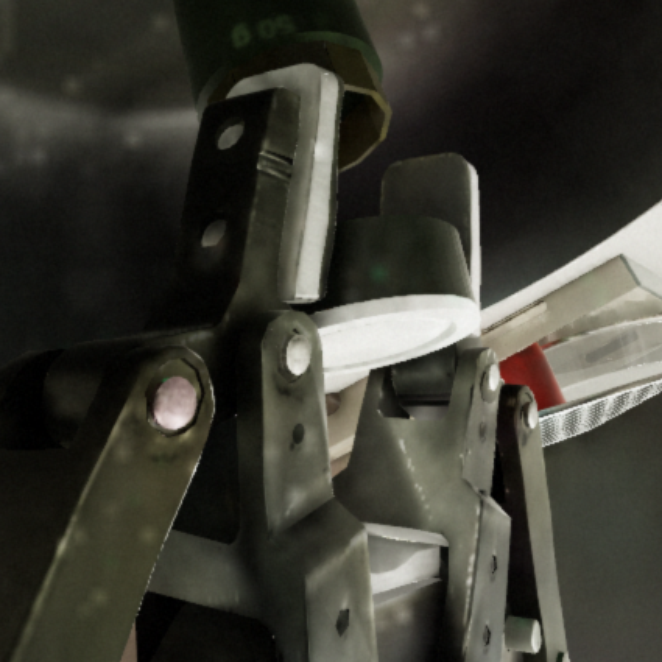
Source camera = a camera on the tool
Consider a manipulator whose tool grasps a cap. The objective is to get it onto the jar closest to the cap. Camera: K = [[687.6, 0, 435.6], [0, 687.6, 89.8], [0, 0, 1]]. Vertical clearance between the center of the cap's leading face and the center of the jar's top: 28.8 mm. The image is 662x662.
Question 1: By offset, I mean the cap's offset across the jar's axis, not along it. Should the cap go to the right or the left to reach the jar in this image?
The left
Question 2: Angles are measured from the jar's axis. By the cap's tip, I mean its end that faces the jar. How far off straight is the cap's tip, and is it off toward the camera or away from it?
3°, toward the camera
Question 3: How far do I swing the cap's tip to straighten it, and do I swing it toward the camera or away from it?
3°, away from the camera
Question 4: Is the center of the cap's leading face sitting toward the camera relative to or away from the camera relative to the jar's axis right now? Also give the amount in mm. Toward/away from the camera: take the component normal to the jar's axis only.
Toward, 2 mm
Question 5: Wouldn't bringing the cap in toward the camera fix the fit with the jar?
No
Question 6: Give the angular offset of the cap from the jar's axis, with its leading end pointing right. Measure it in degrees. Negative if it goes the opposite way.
7
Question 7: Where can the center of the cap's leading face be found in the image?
(350,263)
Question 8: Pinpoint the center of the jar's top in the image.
(308,141)
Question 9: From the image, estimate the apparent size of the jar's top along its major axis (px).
180 px
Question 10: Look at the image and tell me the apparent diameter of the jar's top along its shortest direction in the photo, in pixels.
95 px
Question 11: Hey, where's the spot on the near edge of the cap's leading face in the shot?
(337,222)
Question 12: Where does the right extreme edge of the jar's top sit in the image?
(392,114)
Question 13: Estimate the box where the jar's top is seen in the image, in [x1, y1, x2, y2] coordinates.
[218, 84, 391, 190]
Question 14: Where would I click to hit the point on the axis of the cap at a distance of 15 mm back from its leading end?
(365,349)
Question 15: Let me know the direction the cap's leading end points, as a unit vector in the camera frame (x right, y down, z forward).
[-0.23, -0.82, 0.52]
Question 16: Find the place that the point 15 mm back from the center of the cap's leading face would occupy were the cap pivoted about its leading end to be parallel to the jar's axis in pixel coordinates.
(376,344)
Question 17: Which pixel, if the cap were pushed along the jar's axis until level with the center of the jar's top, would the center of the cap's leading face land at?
(309,134)
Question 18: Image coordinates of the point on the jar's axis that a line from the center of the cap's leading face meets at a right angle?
(348,269)
